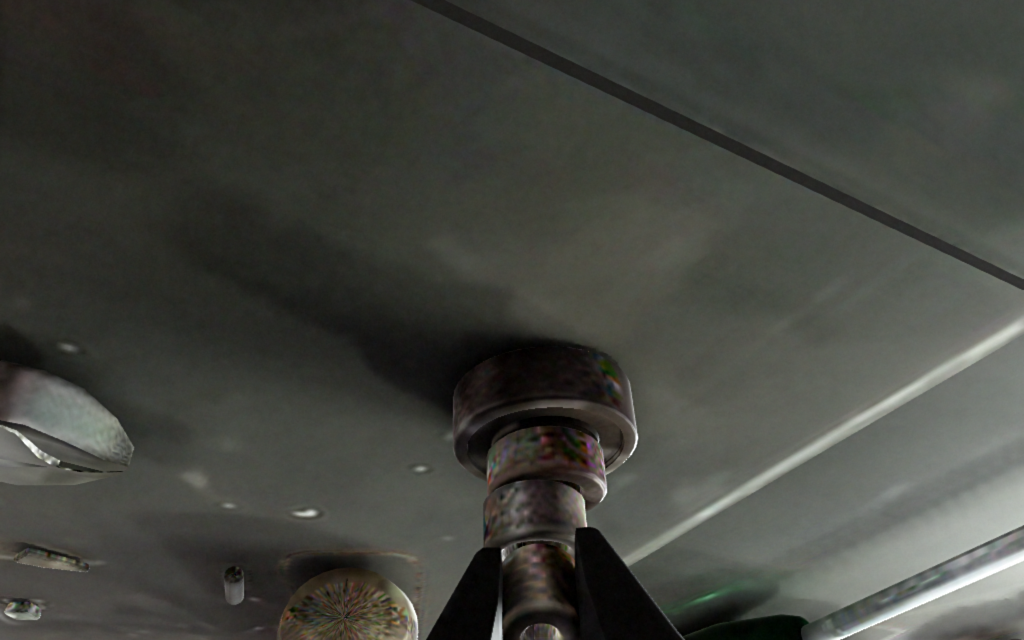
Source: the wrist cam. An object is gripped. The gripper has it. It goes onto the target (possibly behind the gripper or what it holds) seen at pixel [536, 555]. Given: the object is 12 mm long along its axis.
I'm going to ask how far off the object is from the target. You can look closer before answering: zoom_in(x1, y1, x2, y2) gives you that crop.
zoom_in(440, 420, 650, 630)
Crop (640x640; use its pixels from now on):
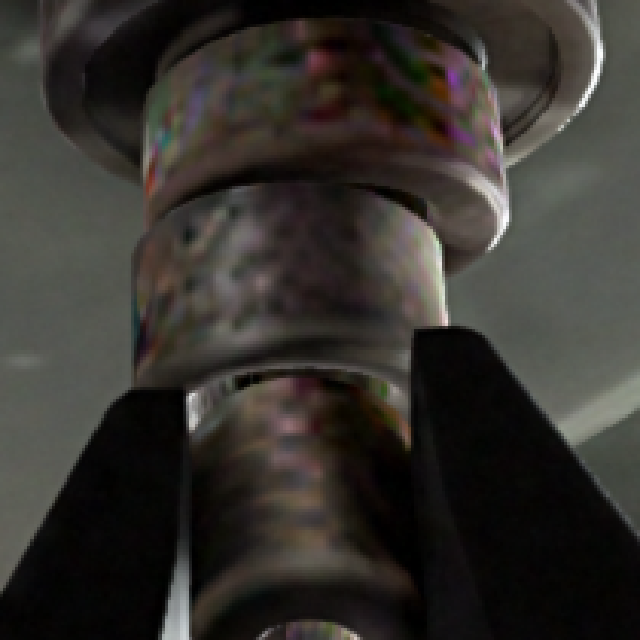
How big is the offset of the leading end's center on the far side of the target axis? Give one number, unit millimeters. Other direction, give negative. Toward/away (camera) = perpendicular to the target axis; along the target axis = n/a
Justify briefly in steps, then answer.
Leading end at (300, 457), target at (294, 413)
Gap along the axis ≈ 4.0 mm
Pushed straight on, it lands at (296, 375)
Its miss has a component of 37.8 px toward the camera
Scale that way ≈ 8.01 px/mm
Offset = 37.8 / 8.01 = 4.7 mm
Answer: -4.7
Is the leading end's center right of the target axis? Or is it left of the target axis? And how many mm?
right, 0.2 mm
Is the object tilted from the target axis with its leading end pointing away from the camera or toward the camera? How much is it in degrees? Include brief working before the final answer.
If it were straight, the object would be seen about 69° from end-on
It's seen about 44° from end-on
Its back end leans 69 - 44 = 25° toward the camera, so its leading end points away from the camera
Answer: away, 25 degrees
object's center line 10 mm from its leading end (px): (309, 625)
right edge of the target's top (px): (456, 404)
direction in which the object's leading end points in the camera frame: [-0.01, -0.45, 0.89]
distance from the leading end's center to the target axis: 4.7 mm
